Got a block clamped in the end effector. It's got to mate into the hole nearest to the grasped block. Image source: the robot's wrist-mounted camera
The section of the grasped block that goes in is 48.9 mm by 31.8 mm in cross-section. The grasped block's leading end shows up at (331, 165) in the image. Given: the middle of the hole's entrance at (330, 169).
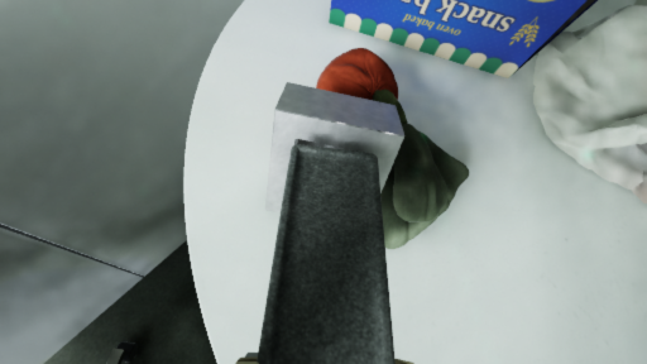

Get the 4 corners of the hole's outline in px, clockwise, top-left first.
(295, 138), (377, 154), (362, 196), (288, 181)
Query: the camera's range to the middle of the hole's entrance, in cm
19.2 cm
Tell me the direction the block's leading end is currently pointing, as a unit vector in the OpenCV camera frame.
[0.05, -0.79, 0.62]
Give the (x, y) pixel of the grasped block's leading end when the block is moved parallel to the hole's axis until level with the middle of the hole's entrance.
(332, 156)
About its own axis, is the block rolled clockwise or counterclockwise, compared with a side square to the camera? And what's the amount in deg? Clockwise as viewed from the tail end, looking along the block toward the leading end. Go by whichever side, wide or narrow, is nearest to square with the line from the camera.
clockwise, 7°
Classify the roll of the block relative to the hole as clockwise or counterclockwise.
counterclockwise
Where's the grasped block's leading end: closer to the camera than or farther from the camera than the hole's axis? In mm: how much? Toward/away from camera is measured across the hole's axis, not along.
closer, 9.7 mm
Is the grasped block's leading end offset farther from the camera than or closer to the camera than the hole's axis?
closer
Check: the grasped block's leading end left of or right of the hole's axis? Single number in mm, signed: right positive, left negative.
0.4
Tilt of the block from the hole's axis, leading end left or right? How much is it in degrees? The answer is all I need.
left, 1°
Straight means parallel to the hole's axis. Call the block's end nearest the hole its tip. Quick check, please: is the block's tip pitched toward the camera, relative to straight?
Yes
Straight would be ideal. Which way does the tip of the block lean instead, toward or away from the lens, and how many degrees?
Toward the lens, 14°
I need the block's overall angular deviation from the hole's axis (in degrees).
14°
